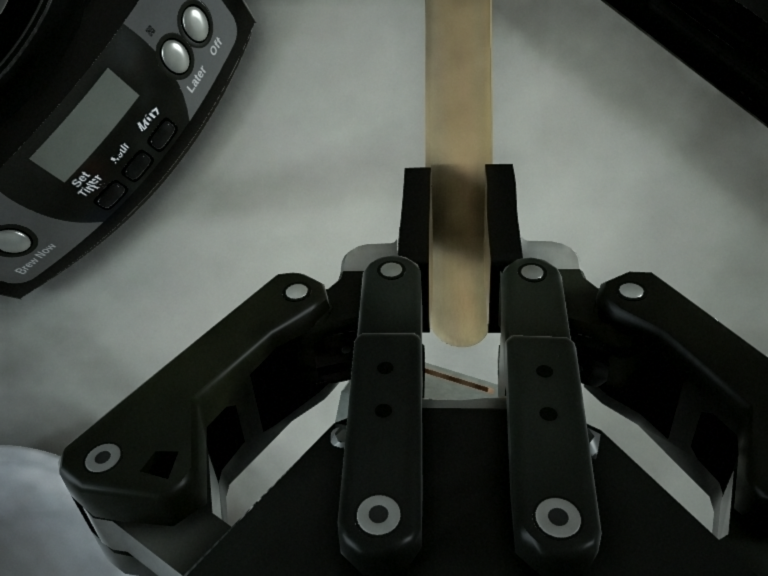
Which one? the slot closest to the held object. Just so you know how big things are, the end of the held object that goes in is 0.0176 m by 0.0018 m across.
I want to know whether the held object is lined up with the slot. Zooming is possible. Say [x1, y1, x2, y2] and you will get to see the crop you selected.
[360, 150, 650, 440]
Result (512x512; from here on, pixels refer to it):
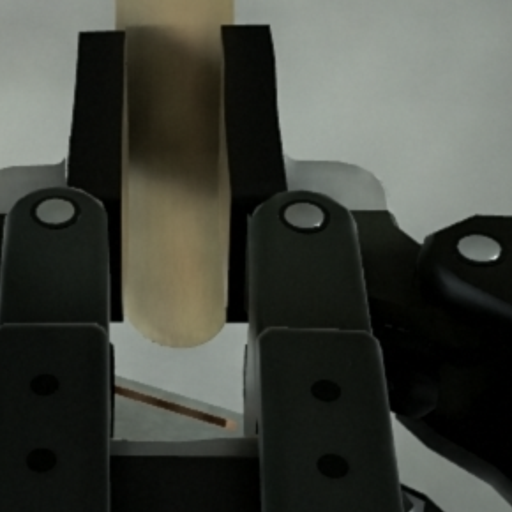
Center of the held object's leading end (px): (174, 345)
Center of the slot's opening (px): (167, 405)
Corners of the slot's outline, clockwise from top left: (111, 384), (227, 419), (225, 427), (107, 391)
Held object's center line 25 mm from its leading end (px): (174, 202)
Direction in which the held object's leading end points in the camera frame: [0.04, 0.90, 0.44]
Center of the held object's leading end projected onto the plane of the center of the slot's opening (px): (167, 372)
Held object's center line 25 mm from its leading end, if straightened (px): (213, 202)
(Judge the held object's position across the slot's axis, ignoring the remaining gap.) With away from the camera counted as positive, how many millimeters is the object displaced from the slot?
10.9 mm
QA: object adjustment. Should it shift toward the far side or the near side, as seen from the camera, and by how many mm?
Near side, 10.9 mm
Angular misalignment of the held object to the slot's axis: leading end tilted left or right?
Right
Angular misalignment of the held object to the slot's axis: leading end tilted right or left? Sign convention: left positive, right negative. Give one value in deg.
-13
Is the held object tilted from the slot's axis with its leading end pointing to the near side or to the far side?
Far side
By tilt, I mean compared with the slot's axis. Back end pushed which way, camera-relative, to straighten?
Away from the camera.
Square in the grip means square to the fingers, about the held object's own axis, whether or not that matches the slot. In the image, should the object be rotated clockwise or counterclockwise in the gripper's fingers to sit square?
counterclockwise
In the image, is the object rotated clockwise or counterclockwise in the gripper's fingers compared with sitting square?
clockwise
